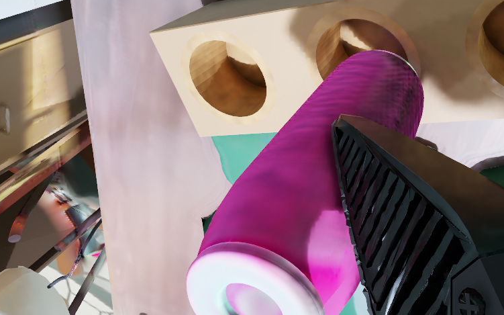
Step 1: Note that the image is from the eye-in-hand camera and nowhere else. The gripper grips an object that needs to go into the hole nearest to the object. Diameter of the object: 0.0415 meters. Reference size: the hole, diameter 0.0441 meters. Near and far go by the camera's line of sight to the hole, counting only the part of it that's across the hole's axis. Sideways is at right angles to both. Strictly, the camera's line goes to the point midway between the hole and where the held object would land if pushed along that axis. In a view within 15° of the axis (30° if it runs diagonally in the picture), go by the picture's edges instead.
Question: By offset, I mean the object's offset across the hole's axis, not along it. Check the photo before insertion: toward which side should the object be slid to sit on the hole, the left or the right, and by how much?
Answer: The left, 13 mm
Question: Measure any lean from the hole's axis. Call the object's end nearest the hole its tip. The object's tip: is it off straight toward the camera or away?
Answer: Away, by 5°.
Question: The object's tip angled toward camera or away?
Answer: away
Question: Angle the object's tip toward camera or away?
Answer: toward
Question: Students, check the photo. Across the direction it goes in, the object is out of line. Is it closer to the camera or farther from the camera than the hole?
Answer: Farther
